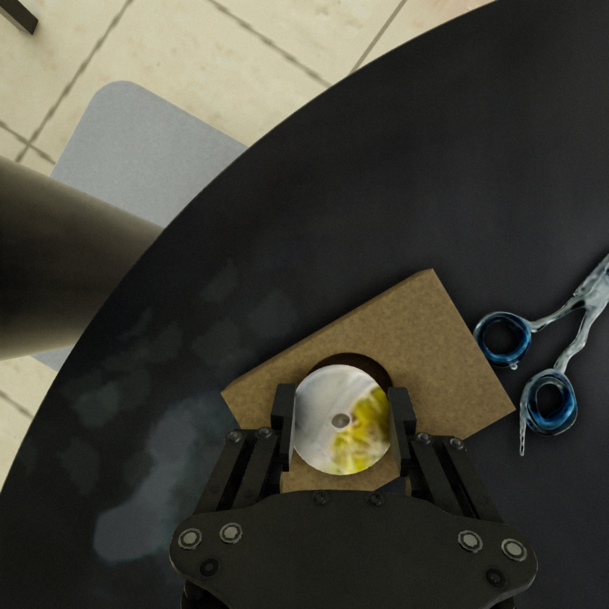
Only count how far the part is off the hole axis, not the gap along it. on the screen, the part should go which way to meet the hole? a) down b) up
b
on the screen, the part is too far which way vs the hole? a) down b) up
a
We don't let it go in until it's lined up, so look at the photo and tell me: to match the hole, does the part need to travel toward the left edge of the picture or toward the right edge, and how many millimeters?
Toward the right edge, 4 mm
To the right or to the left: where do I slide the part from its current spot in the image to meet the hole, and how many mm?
To the right, 4 mm
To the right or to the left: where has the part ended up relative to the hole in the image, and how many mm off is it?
To the left, 4 mm
